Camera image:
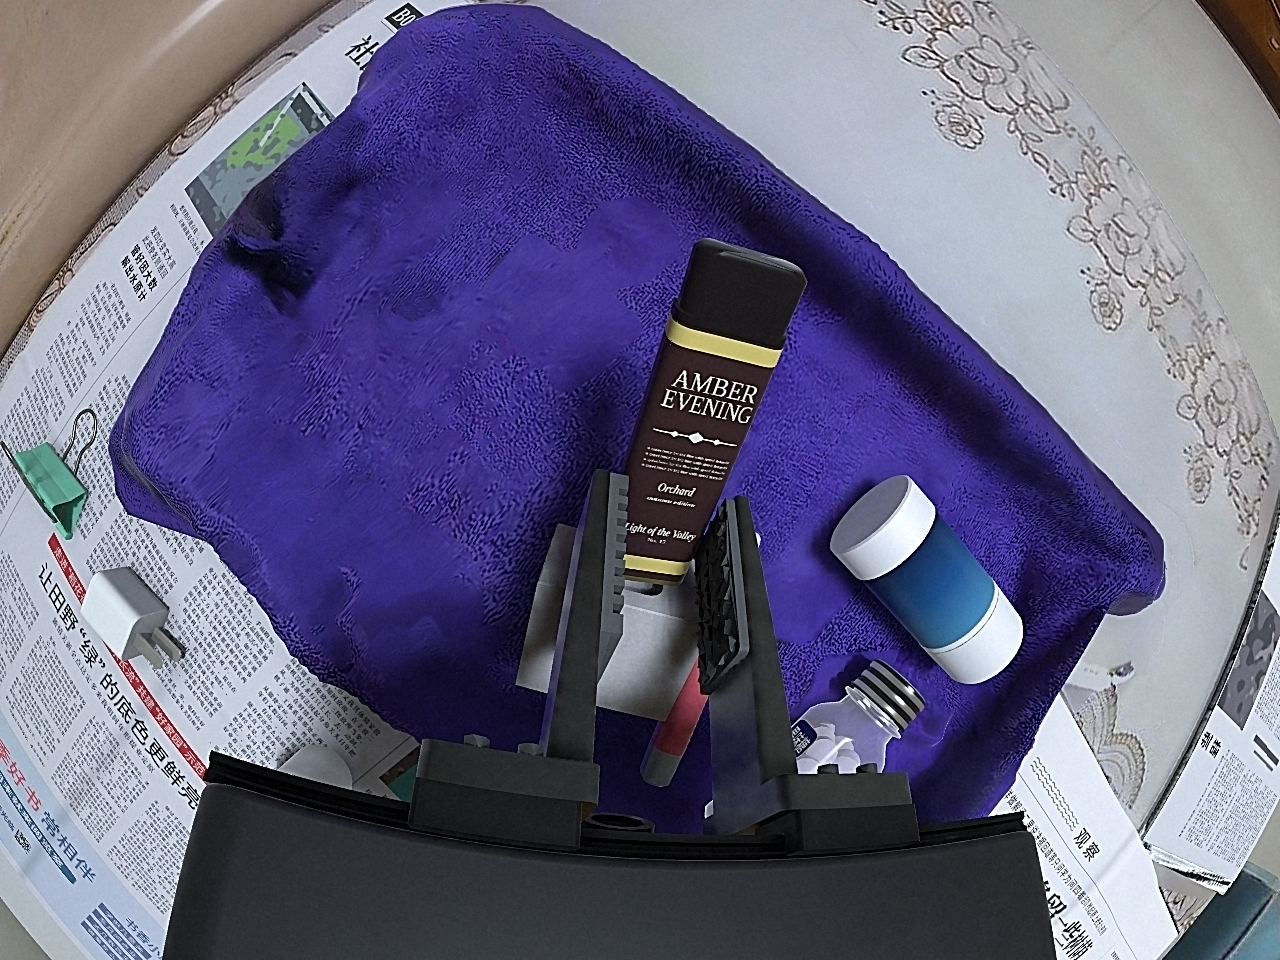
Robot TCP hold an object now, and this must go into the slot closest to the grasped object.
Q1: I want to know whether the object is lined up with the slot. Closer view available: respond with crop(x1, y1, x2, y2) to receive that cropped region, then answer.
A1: crop(410, 330, 830, 750)
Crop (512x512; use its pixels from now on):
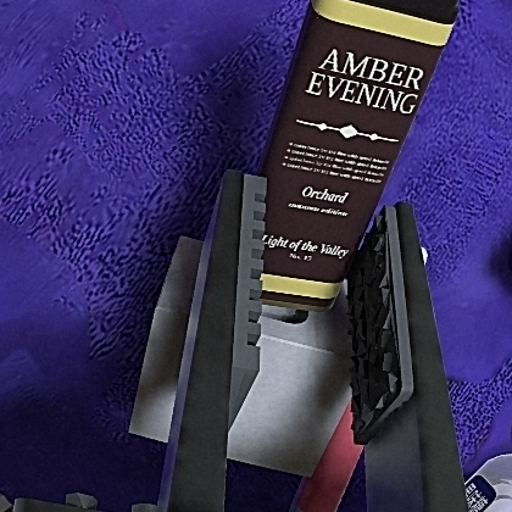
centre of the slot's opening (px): (253, 295)
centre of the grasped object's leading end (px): (278, 290)
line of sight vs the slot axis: 52 degrees
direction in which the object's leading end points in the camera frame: [-0.26, 0.78, 0.57]
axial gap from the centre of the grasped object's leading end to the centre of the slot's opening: 2.1 mm
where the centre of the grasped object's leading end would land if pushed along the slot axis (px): (275, 298)

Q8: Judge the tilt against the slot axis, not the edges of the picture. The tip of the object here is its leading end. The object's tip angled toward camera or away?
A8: away

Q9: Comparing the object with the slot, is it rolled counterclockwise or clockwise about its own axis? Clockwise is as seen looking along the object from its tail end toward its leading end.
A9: counterclockwise

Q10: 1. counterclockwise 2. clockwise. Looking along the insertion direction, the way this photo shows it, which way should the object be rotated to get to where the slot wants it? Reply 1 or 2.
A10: 2

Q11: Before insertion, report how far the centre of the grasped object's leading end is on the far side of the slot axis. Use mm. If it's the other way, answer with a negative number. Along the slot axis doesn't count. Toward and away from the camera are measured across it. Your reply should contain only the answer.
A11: +1.5

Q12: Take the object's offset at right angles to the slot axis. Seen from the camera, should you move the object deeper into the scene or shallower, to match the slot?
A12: Shallower

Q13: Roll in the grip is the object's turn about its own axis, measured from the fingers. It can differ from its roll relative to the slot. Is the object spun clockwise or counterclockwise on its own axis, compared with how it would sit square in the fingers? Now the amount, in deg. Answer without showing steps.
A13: counterclockwise, 2 degrees

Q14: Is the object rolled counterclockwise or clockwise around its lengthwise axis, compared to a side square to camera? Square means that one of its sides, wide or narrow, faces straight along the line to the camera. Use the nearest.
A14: counterclockwise
